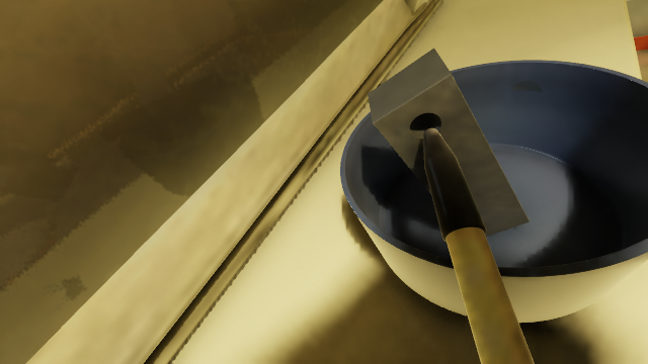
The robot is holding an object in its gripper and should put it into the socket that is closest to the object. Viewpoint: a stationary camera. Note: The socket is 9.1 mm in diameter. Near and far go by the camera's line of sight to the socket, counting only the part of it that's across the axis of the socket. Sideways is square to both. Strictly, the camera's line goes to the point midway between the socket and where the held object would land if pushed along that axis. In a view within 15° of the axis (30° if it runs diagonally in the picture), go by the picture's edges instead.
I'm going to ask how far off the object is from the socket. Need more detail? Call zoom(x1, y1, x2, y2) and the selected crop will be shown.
zoom(360, 70, 500, 210)
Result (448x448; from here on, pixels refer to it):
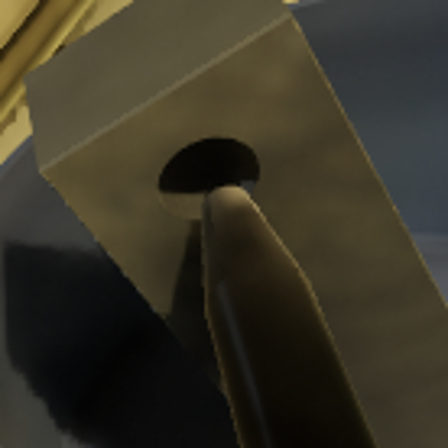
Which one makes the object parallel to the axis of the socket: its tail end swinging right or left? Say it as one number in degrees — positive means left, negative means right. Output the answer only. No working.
-2
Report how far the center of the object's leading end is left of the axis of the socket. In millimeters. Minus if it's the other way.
-0.6
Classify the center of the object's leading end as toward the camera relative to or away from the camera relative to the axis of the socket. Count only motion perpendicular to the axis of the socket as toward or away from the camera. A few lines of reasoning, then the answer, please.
Leading end at (223, 200), socket at (208, 180)
Gap along the axis ≈ 1.5 mm
Pushed straight in, it lands at (219, 191)
Its miss has a component of 14.7 px away from the camera
Scale that way ≈ 8.47 px/mm
Offset = 14.7 / 8.47 = 1.7 mm
=> Away
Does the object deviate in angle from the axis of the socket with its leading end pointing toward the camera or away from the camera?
Toward
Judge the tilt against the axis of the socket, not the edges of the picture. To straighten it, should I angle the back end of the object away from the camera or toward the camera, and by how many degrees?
Toward the camera, 7 degrees
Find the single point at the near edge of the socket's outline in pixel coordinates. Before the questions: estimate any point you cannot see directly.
(192, 142)
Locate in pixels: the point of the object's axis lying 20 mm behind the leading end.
(280, 371)
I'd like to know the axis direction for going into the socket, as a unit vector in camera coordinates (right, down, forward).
[0.03, -0.70, 0.71]
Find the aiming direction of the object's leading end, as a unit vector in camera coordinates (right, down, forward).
[0.00, -0.79, 0.62]
